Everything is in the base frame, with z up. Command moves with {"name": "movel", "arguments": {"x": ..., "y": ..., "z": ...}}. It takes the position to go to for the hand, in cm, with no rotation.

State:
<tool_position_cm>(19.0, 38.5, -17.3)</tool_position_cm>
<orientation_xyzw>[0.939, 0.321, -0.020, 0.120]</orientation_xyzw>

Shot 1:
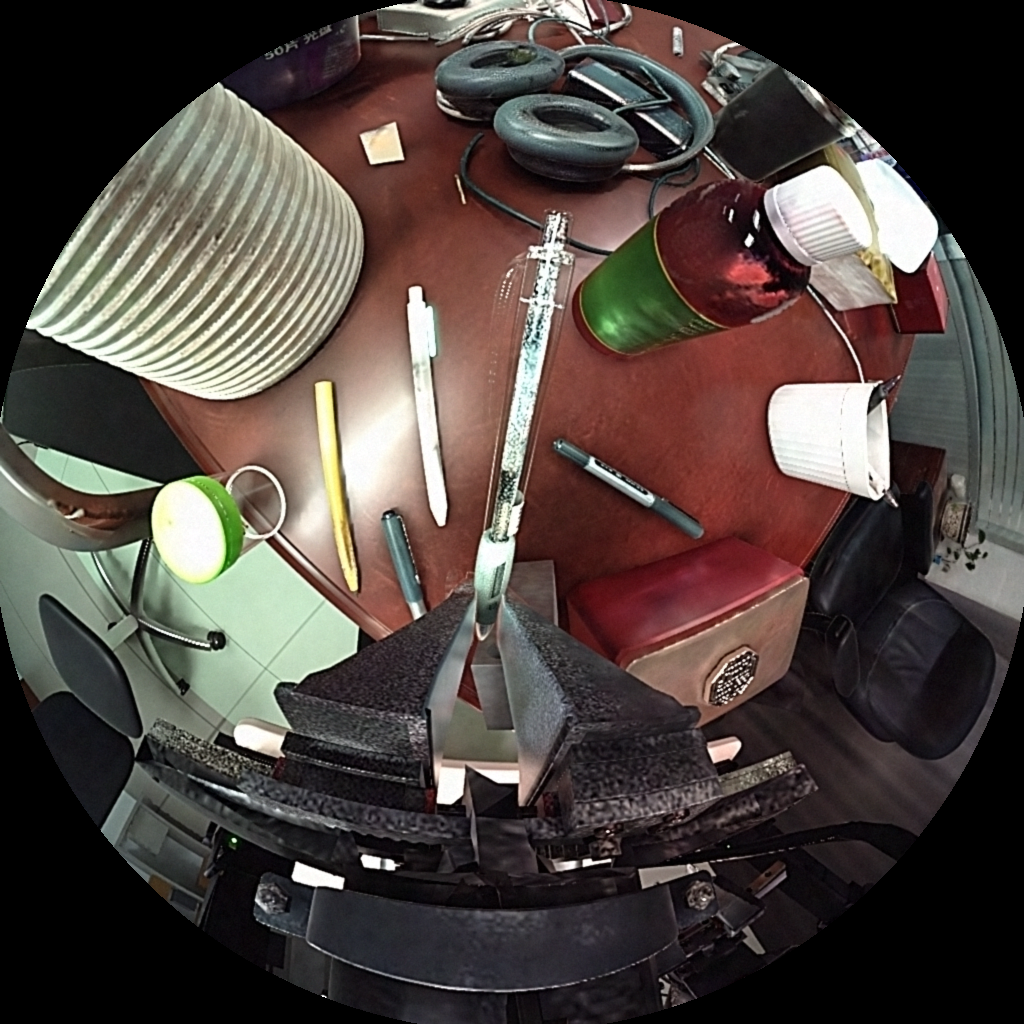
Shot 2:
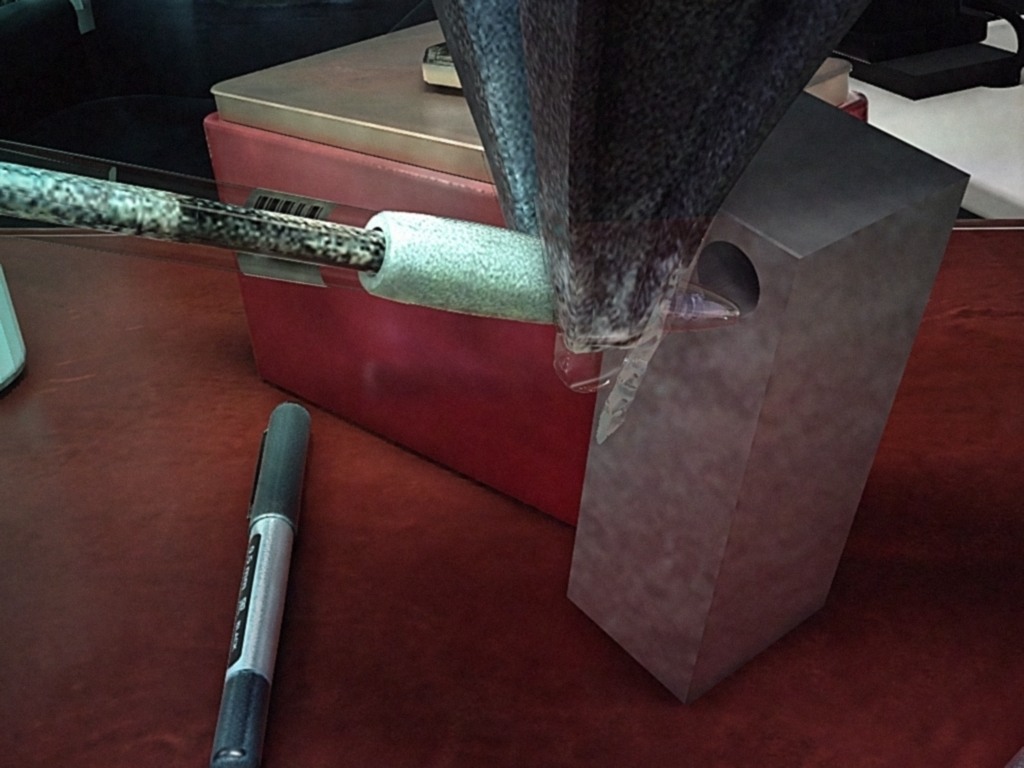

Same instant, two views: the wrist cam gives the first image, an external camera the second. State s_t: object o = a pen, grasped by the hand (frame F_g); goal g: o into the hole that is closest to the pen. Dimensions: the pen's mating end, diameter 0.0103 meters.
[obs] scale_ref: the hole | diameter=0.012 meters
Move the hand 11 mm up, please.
{"name": "movel", "arguments": {"x": 19.0, "y": 38.5, "z": -16.2}}
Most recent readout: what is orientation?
[0.939, 0.321, -0.020, 0.120]
